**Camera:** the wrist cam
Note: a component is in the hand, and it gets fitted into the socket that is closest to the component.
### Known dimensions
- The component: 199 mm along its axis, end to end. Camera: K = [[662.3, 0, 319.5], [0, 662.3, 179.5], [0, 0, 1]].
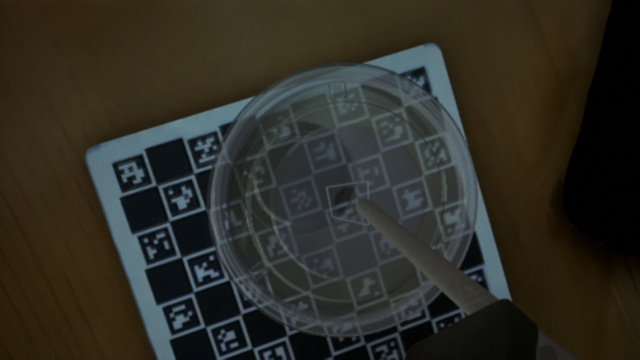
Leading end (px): [364, 206]
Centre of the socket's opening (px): [353, 202]
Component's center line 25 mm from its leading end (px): [377, 218]
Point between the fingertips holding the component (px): [490, 358]
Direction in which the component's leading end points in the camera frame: [-0.11, -0.11, 0.99]

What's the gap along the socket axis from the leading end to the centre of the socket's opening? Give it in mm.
Can't tell exactly from nearly end-on: probably 0 to 9 mm. A look from the side would settle it.
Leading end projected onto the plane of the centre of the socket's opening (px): [362, 205]
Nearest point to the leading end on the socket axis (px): [354, 203]

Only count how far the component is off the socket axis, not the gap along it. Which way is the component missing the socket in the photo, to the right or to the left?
It's missing it to the right.

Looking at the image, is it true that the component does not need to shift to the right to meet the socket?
Yes

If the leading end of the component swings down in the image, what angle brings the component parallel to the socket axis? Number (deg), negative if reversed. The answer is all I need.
2.6

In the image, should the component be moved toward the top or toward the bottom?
Top

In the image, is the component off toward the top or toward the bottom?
Bottom

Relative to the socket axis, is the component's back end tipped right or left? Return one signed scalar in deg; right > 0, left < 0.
-2.7

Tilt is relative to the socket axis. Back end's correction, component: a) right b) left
a
